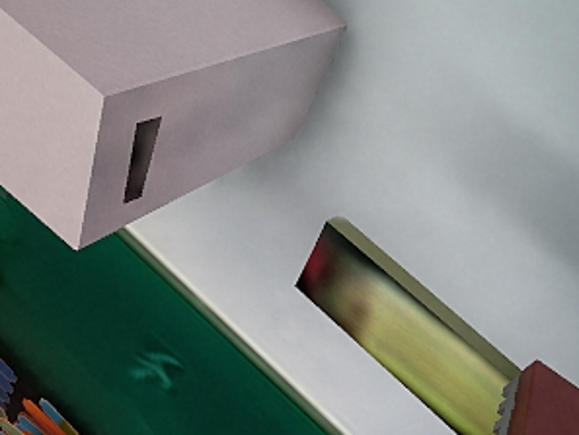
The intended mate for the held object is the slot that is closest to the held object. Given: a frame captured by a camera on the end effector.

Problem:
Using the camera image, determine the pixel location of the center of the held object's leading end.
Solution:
(312, 250)

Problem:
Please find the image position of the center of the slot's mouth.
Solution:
(139, 163)

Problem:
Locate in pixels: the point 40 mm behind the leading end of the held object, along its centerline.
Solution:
(481, 398)

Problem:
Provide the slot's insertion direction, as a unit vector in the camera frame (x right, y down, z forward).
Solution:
[-0.76, -0.65, 0.08]

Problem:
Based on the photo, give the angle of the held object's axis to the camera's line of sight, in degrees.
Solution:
78 degrees

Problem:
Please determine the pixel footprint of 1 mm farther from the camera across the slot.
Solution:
2.8

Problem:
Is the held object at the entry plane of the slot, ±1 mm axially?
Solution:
no

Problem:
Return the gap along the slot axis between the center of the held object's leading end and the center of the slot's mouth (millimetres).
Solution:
35 mm

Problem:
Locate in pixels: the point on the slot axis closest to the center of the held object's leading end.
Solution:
(281, 284)

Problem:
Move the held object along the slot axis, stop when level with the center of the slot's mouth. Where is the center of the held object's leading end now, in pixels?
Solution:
(172, 132)

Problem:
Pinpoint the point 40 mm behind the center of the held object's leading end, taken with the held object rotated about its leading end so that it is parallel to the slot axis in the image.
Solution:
(483, 394)

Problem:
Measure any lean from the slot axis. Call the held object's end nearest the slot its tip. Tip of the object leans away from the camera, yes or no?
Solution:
Yes

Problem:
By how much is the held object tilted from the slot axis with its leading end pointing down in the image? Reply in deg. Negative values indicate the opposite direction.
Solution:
-1

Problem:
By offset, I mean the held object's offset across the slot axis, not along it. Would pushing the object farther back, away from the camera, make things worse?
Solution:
Yes

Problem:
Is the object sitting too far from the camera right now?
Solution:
Yes

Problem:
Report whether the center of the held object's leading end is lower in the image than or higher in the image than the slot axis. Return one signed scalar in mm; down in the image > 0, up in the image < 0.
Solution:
-8
